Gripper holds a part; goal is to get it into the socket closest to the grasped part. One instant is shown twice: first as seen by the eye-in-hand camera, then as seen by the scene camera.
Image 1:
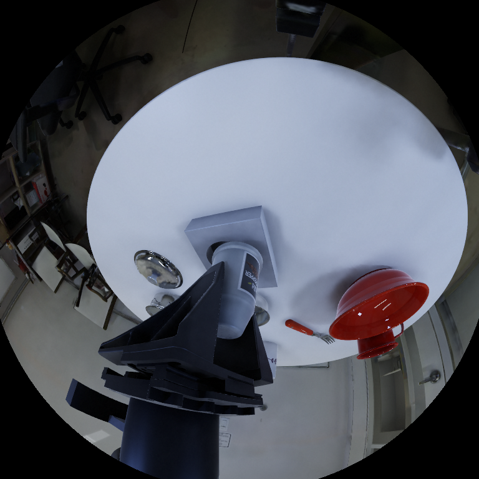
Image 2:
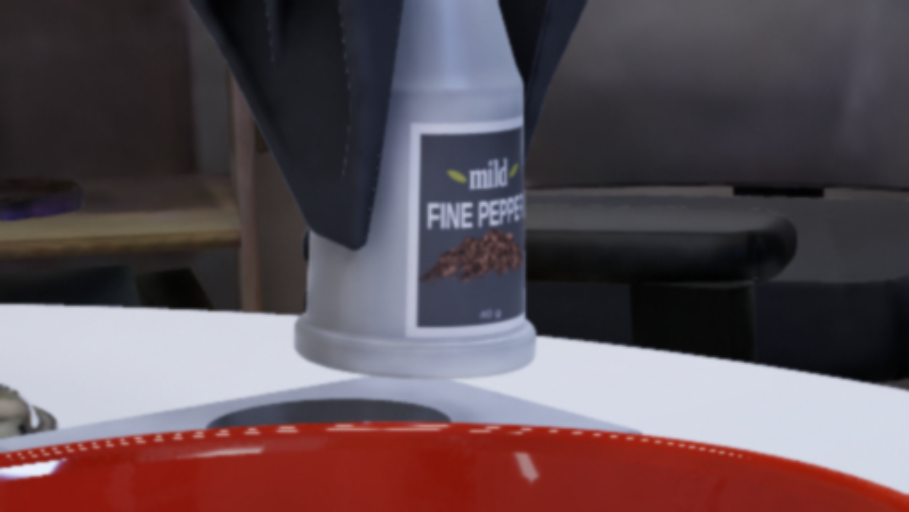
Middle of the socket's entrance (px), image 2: (328, 425)
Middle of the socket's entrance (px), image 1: (228, 258)
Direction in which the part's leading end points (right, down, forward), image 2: [-0.03, 0.99, 0.17]
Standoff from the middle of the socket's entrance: 14.7 mm
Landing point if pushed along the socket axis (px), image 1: (240, 249)
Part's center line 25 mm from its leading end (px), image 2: (418, 224)
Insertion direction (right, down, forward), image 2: [0.03, 0.99, 0.17]
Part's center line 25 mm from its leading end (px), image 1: (232, 280)
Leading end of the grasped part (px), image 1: (237, 260)
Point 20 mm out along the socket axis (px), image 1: (224, 272)

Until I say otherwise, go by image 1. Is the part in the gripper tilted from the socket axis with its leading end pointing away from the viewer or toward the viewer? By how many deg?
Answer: 4° away

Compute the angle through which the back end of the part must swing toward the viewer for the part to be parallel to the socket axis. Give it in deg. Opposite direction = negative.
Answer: -4
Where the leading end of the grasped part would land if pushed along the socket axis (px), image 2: (417, 431)

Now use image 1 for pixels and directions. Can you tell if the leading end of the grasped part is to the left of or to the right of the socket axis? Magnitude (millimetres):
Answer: 9.3 mm right

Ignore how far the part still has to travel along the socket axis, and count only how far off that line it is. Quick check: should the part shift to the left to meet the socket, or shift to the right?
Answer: It should shift to the left.

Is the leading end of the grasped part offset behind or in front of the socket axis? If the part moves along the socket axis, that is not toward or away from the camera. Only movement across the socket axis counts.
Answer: In front

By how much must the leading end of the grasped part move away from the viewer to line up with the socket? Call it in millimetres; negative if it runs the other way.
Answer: 16.3
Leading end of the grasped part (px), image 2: (414, 355)

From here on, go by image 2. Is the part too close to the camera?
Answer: Yes.

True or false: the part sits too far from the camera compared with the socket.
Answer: False

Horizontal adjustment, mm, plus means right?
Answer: -16.9 mm

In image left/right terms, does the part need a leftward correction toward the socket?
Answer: Yes
